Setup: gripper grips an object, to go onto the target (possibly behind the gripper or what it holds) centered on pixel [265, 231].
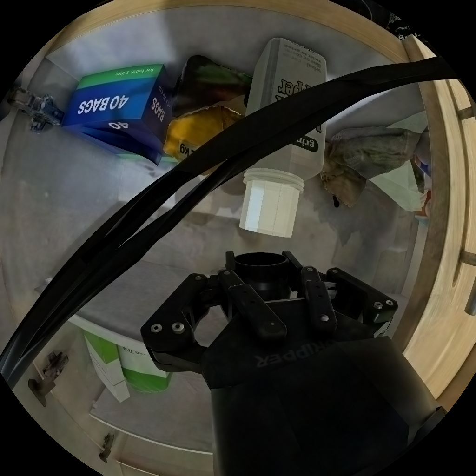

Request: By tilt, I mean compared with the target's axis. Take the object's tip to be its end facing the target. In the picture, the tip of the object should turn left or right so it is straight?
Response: right
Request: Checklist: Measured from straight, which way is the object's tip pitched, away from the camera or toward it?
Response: The tip is pitched 2° toward the camera.
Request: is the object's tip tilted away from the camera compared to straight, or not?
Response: no
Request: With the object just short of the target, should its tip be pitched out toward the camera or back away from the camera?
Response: Back away from the camera
